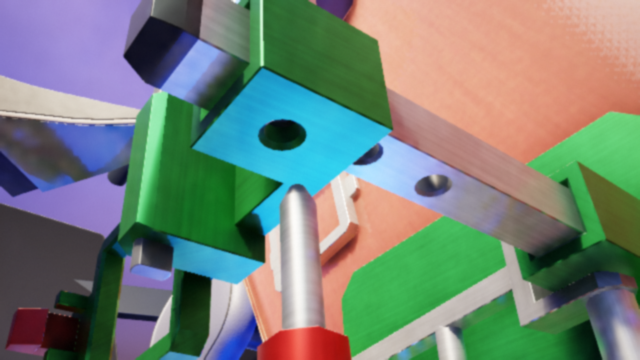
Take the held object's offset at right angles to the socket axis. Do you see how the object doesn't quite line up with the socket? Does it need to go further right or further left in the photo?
It needs to go further left.
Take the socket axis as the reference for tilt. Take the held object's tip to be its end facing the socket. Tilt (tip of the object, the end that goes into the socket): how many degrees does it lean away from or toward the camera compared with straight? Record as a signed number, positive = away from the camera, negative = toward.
7°
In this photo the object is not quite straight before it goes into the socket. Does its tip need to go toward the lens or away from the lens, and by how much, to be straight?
Toward the lens, 7°
